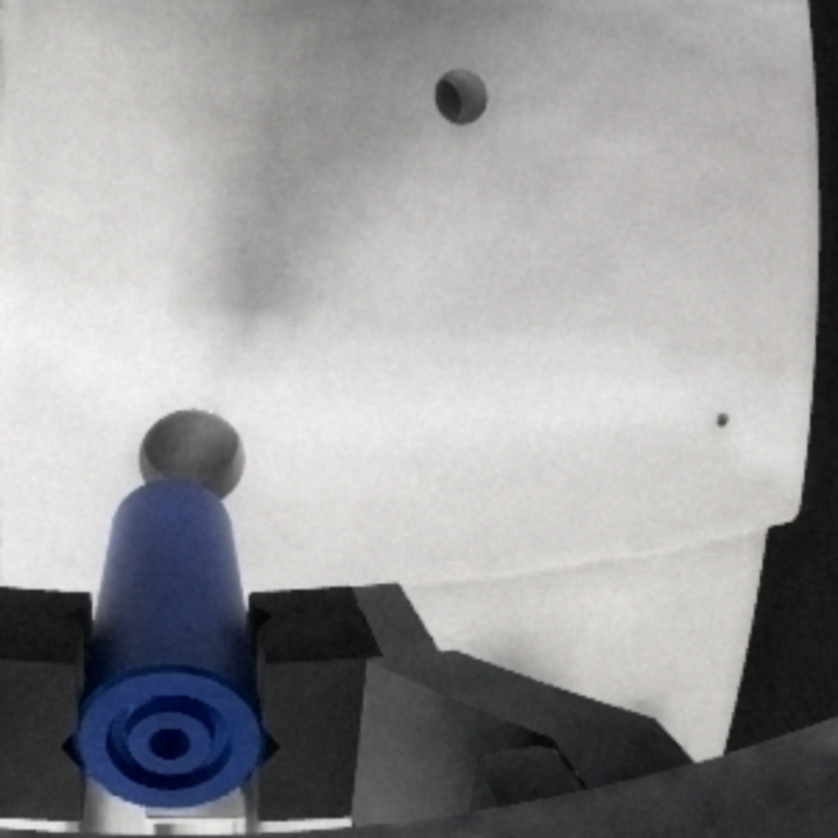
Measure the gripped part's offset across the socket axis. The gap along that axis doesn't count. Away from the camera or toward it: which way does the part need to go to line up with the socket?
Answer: toward
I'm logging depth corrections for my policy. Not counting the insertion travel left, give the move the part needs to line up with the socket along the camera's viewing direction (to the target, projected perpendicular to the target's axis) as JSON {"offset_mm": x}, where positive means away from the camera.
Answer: {"offset_mm": -2.5}
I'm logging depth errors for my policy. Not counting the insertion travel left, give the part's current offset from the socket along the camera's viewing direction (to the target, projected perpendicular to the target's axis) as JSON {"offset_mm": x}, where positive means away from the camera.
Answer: {"offset_mm": 2.5}
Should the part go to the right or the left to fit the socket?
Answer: It should go to the right.
